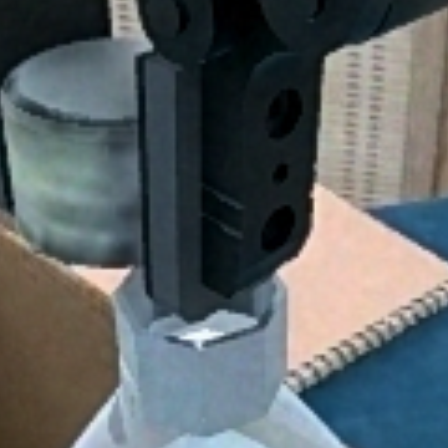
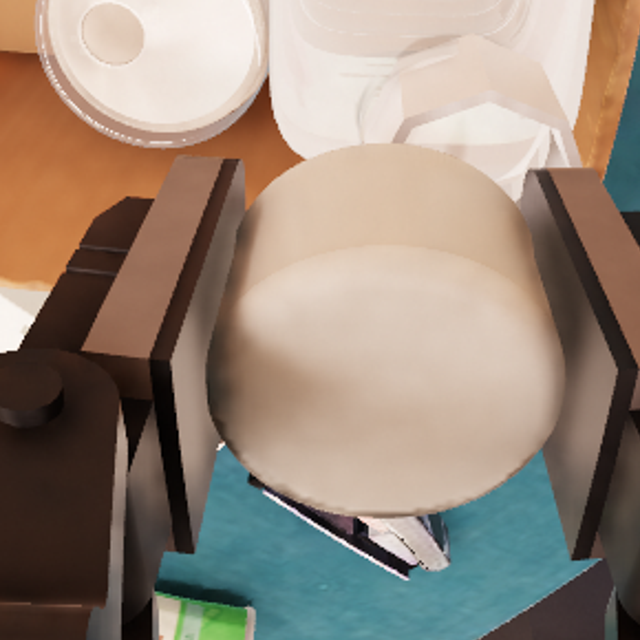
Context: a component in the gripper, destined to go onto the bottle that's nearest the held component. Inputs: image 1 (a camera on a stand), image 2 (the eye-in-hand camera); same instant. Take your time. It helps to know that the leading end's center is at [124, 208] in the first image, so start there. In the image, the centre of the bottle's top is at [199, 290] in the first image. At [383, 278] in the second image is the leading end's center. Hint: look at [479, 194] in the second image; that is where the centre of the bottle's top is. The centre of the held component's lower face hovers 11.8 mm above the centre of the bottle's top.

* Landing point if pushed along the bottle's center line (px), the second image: [381, 219]
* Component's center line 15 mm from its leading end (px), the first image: [118, 116]
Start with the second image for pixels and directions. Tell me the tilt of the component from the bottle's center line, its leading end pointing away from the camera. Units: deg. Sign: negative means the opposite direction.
3
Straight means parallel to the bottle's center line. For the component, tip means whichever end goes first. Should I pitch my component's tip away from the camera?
No.
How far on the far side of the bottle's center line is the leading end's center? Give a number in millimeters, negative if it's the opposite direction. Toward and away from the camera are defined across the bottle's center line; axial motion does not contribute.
1.9
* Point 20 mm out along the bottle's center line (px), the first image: [192, 176]
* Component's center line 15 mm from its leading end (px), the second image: [384, 367]
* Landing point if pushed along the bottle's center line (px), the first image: [132, 272]
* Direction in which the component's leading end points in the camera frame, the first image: [0.00, 0.85, 0.52]
